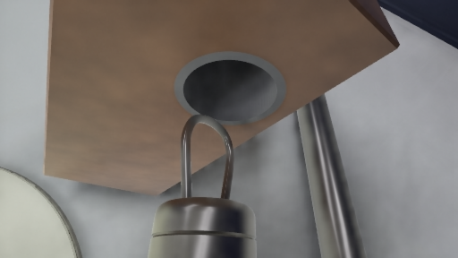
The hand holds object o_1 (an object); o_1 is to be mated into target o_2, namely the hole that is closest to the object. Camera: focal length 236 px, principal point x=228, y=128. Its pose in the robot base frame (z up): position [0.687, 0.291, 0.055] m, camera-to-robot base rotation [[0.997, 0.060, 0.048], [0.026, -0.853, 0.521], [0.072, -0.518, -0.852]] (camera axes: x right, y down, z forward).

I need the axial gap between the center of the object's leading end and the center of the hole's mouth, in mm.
2.1 mm
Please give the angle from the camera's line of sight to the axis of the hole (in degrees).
51°
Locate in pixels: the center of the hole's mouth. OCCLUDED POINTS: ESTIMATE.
x=229, y=95
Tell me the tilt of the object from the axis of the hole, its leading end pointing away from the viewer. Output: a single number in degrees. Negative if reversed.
-1
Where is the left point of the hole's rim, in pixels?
x=183, y=92
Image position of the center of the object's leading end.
x=211, y=118
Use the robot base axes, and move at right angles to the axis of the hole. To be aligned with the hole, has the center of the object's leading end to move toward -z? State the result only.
no
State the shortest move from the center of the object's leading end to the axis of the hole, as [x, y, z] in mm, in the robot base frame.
[3.1, 0.0, 4.7]
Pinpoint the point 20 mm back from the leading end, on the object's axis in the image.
x=204, y=231
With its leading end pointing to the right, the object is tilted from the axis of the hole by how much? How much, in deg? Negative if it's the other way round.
-1
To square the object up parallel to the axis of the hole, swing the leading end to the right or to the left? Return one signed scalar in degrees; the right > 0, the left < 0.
1
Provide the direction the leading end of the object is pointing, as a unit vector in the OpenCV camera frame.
[0.02, -0.86, 0.50]
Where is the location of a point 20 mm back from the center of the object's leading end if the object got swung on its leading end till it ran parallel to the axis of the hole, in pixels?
x=203, y=230
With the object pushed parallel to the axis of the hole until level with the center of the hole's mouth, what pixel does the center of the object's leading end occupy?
x=212, y=109
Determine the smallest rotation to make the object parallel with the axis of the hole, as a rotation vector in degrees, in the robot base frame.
[-1, 0, -1]
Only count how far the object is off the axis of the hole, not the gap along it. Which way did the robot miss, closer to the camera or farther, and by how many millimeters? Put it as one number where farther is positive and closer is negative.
+4.7 mm
